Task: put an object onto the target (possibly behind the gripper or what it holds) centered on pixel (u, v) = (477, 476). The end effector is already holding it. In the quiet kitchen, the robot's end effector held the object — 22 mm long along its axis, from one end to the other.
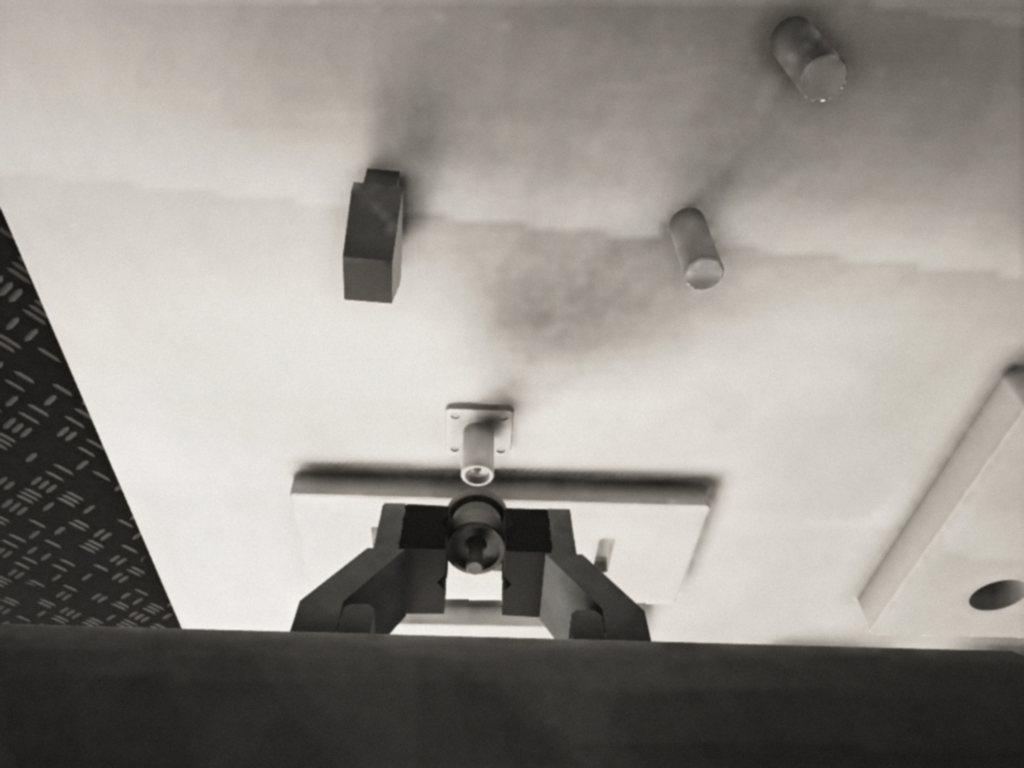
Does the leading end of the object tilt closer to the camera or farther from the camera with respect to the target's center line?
Farther
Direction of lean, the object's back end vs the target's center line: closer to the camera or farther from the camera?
Closer
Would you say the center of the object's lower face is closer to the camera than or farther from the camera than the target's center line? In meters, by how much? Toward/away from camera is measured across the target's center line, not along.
Closer, 0.002 m
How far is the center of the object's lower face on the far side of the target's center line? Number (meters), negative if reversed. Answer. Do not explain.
-0.002
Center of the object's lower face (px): (477, 514)
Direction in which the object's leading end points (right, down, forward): [-0.02, -0.35, 0.94]
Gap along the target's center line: 0.013 m
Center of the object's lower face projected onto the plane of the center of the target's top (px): (478, 472)
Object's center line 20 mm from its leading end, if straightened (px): (474, 587)
